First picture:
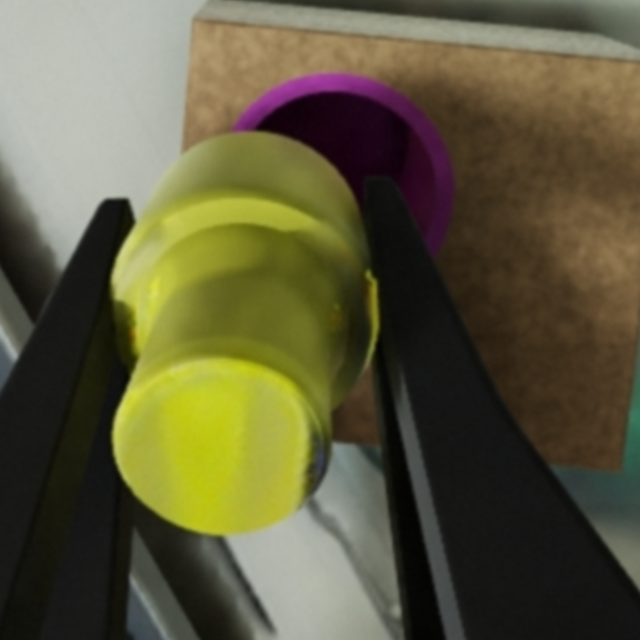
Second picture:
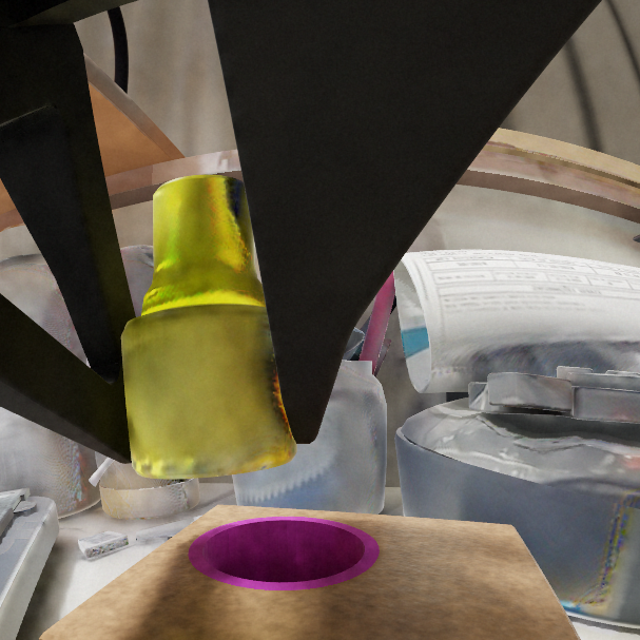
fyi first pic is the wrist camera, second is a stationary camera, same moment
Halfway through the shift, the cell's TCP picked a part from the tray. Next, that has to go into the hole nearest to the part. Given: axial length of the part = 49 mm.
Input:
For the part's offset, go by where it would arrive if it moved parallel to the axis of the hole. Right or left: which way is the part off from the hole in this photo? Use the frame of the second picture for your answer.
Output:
It's off to the left.

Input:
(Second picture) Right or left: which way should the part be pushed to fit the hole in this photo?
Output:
It should be pushed to the right.

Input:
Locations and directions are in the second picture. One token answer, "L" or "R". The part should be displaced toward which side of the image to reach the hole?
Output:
R

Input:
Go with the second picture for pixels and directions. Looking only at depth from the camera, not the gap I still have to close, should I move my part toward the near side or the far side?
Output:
Toward the near side.
